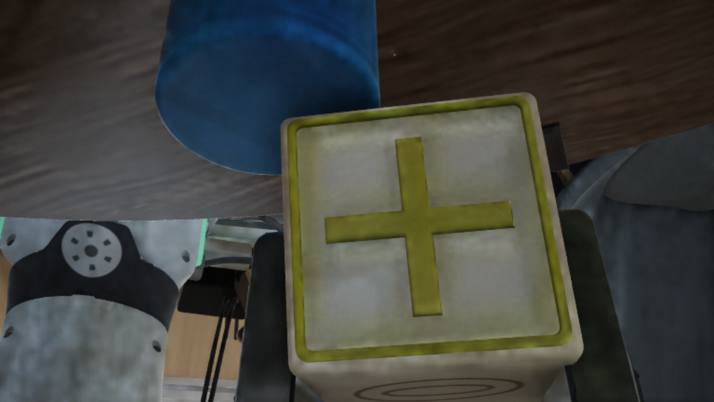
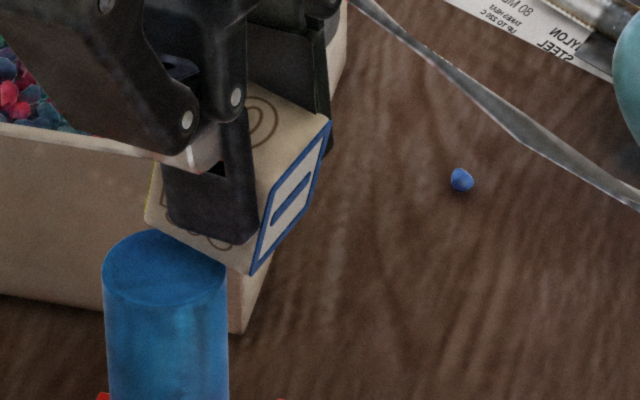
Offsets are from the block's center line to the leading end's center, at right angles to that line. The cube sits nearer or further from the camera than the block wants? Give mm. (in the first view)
Further, 3.4 mm.
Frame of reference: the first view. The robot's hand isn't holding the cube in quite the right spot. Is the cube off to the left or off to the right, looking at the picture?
It's off to the right.
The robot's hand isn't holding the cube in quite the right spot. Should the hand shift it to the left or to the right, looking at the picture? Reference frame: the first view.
It should shift it to the left.
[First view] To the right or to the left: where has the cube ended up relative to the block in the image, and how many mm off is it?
To the right, 18.9 mm
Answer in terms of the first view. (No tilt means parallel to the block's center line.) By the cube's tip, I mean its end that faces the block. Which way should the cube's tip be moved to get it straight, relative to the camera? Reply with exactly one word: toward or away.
away
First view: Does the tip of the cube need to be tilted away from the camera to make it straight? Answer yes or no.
yes
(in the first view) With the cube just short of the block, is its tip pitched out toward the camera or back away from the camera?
Out toward the camera
